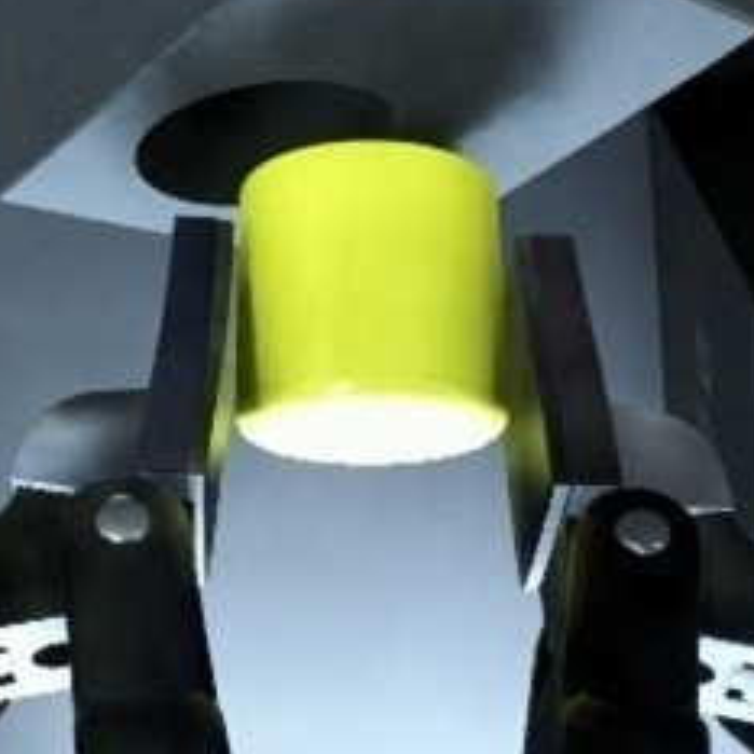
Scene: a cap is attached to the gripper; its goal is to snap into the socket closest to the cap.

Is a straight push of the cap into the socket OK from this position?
Not yet. Tilt the cap's rear end 10.4° right, pivoting on its leading end. Move the cap 10.7 mm left and 4.2 mm toward the camera. Then slide it straight in.
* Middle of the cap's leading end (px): (369, 198)
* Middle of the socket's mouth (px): (267, 148)
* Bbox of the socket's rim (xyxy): [134, 80, 398, 206]
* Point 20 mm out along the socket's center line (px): (295, 302)
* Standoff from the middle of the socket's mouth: 7.0 mm
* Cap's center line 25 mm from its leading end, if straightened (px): (412, 393)
